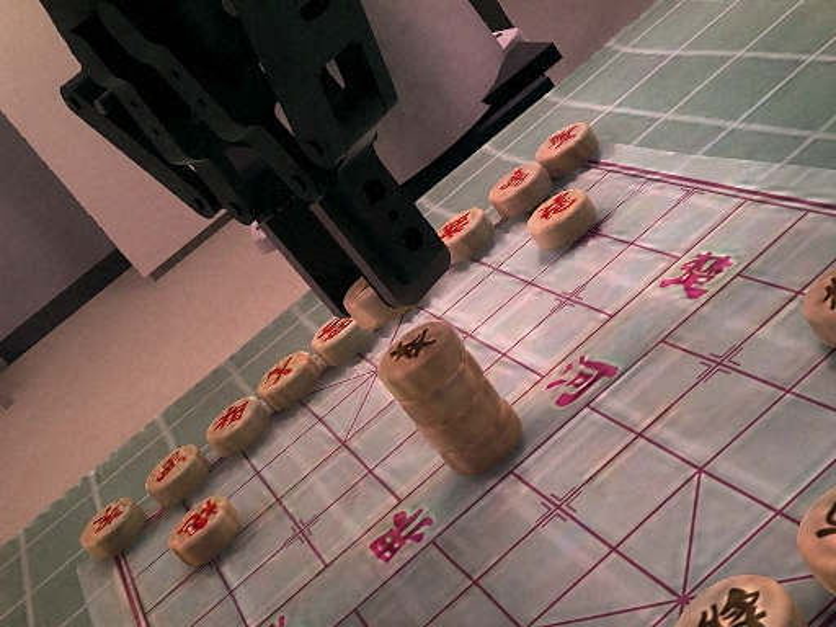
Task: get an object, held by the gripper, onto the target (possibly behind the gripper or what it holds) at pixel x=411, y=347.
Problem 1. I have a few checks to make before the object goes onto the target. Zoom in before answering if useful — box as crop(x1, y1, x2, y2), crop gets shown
crop(250, 220, 470, 440)
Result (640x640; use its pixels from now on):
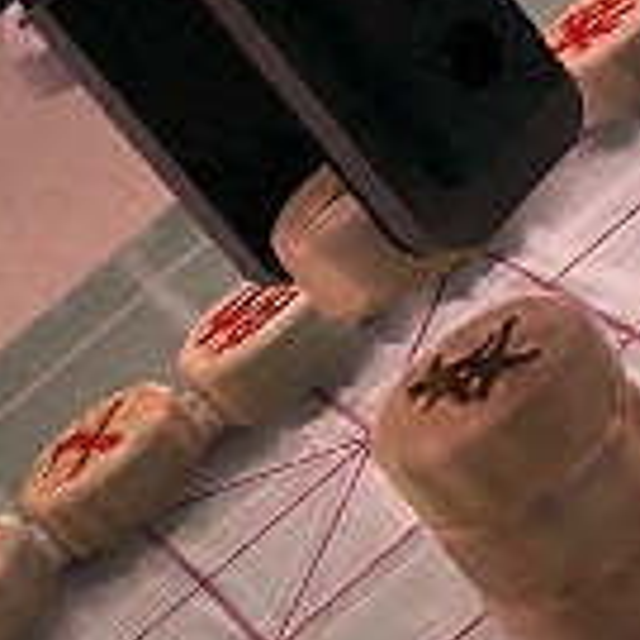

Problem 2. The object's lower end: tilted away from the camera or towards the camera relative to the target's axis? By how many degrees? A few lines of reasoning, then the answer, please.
If it were straight, the object would be seen about 70° from end-on
It's seen about 75° from end-on
Its tail end leans 75 - 70 = 5° away from the camera, so its lower end points towards the camera
Answer: Towards, 5°

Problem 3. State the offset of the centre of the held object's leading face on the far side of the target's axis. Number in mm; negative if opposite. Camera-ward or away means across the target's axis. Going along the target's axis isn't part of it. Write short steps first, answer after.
Lower end at (433, 239), target at (468, 371)
Gap along the axis ≈ 13.9 mm
Pushed straight on, it lands at (515, 347)
Its miss has a component of 9.9 px towards the camera
Scale that way ≈ 3.97 px/mm
Offset = 9.9 / 3.97 = 2.5 mm
Answer: -2.5
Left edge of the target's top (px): (366, 450)
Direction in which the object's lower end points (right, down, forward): [0.60, 0.75, 0.28]
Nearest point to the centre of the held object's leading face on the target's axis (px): (386, 264)
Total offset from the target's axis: 5.6 mm
